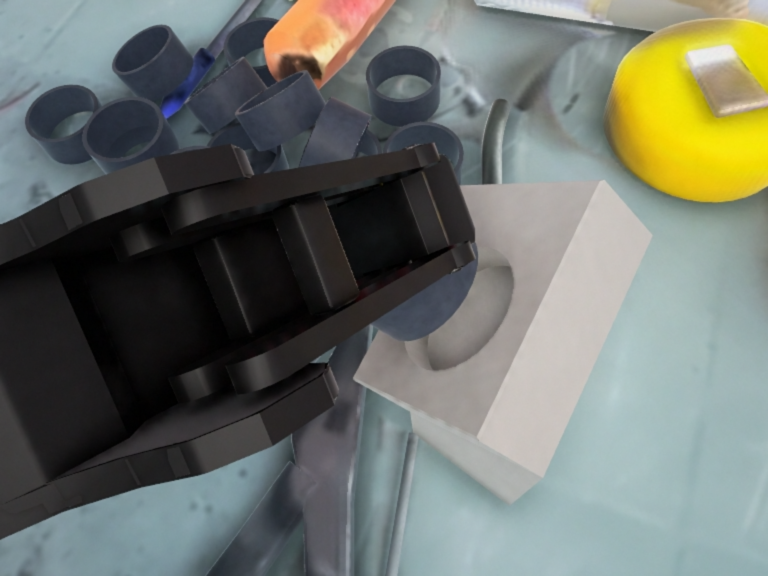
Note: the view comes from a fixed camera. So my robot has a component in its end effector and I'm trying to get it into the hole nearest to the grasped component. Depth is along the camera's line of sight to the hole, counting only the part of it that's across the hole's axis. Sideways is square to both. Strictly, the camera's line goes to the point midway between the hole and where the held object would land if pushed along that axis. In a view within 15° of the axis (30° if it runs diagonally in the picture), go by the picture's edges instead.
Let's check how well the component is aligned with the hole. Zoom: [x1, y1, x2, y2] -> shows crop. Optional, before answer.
[350, 150, 590, 390]
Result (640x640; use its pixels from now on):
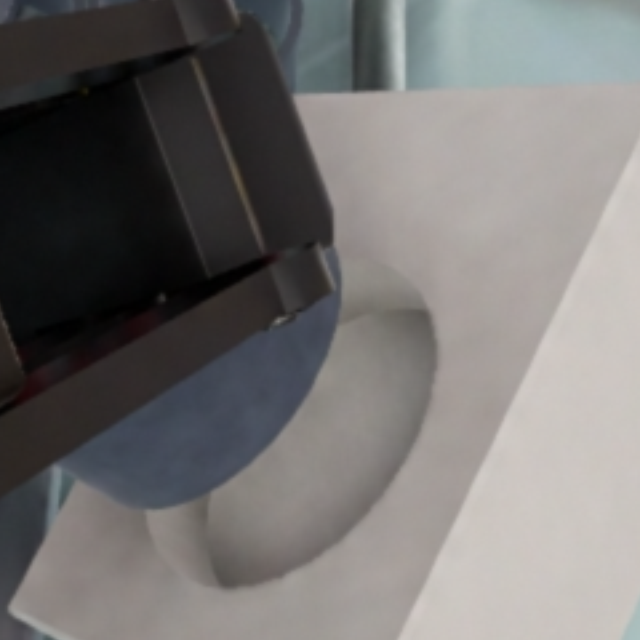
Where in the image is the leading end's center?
x=201, y=352
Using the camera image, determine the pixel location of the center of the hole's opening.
x=280, y=417
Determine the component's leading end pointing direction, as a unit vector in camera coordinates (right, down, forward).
[0.69, 0.47, 0.54]
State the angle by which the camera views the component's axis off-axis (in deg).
54
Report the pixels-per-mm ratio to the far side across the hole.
7.2
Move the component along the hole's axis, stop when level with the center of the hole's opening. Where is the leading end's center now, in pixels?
x=266, y=400
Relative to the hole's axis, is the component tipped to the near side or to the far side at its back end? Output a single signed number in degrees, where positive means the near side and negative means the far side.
1
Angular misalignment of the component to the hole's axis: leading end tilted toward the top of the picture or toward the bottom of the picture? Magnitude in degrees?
0°
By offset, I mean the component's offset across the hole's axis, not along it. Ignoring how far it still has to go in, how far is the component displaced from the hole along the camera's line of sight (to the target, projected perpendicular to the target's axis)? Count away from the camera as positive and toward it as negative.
+3.1 mm
